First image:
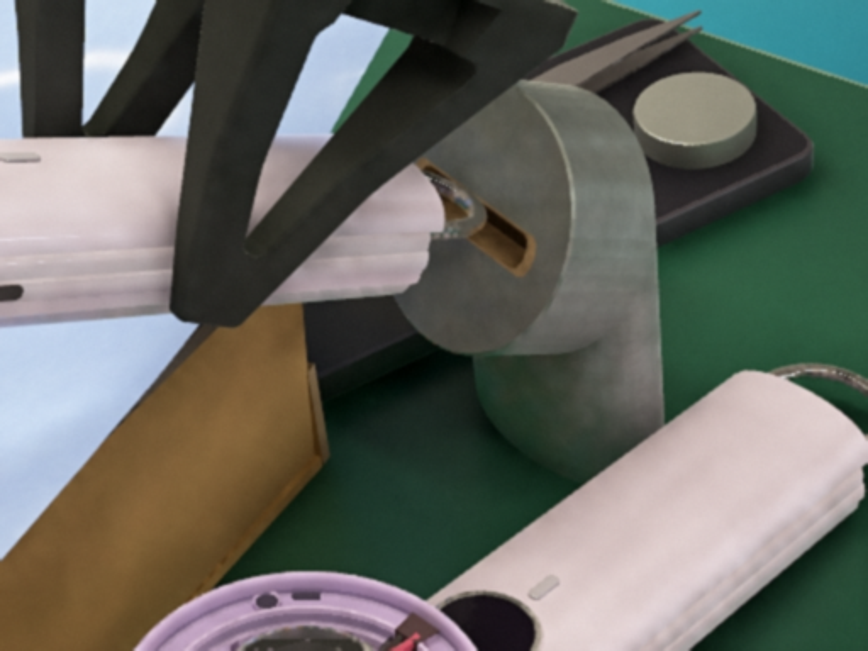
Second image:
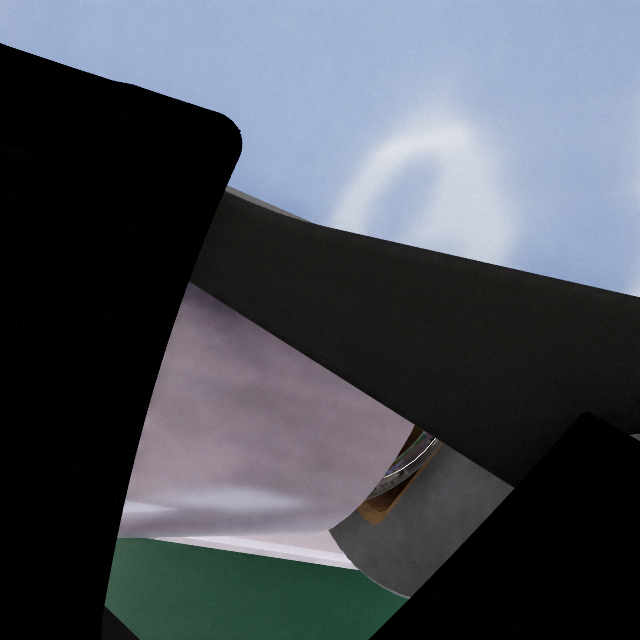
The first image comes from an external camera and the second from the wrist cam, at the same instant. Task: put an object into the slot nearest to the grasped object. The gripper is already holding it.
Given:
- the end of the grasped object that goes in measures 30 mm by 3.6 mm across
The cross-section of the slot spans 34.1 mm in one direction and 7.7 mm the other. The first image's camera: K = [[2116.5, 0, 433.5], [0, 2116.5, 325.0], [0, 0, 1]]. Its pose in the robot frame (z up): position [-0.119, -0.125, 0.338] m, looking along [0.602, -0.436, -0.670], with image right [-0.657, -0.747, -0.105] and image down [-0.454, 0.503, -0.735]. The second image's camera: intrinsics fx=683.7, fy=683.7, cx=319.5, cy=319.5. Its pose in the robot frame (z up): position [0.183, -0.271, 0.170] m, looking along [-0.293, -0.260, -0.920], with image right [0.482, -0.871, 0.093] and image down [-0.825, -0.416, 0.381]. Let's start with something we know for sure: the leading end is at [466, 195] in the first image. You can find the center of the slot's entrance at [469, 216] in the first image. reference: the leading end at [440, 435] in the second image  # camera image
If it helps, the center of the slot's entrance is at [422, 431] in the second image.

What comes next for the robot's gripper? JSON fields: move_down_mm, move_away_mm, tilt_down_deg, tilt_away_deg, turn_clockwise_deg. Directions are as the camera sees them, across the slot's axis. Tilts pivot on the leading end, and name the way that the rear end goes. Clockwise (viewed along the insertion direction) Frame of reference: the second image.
{"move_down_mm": -0.3, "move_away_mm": 4.1, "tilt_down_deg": 0, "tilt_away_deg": -4, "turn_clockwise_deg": 2}
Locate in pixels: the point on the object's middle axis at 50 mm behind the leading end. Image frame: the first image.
[273, 204]
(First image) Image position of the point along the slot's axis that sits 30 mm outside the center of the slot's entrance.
[357, 211]
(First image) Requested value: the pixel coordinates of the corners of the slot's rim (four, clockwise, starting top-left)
[424, 161], [531, 238], [517, 273], [412, 195]
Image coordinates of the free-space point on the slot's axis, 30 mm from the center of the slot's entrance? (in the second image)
[305, 416]
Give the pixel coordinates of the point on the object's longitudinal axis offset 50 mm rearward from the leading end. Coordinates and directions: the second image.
[193, 400]
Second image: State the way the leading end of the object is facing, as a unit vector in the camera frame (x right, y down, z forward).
[0.71, 0.20, 0.68]
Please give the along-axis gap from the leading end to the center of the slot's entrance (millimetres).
0.6 mm
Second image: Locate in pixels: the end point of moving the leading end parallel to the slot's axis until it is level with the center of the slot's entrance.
[442, 435]
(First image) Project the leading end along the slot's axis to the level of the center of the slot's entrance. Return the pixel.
[469, 195]
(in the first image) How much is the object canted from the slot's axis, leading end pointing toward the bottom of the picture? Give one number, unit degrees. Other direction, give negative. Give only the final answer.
-4.0
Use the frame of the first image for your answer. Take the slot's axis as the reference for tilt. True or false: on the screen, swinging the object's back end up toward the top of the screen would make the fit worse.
False
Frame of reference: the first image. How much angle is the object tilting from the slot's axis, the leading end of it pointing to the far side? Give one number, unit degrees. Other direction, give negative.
0.3
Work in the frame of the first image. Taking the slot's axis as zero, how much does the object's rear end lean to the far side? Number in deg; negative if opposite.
-0.3
